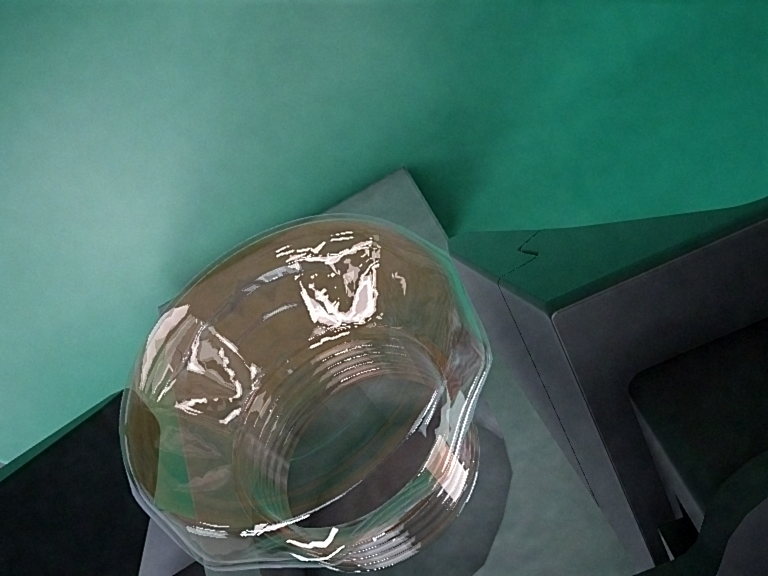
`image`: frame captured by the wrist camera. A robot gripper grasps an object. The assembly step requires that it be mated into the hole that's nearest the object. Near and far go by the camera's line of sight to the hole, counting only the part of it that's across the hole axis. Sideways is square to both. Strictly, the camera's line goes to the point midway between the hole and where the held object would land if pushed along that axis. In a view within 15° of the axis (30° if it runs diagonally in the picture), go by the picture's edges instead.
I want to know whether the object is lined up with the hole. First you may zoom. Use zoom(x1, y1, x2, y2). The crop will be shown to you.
zoom(130, 136, 570, 576)
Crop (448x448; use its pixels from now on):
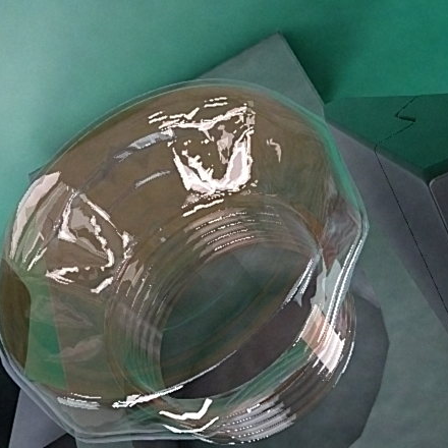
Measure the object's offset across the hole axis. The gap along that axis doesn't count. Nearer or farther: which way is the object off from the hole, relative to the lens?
Farther
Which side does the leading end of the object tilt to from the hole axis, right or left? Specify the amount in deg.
left, 1°
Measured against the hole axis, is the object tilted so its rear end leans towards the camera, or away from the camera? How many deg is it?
away, 1°
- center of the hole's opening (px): [248, 354]
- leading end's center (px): [249, 333]
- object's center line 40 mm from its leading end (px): [155, 226]
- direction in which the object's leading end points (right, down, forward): [0.37, 0.59, 0.72]
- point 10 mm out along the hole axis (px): [227, 334]
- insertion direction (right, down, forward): [0.38, 0.57, 0.73]
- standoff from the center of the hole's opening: 0.0017 m
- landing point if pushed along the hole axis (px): [252, 336]
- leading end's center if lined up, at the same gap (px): [245, 351]
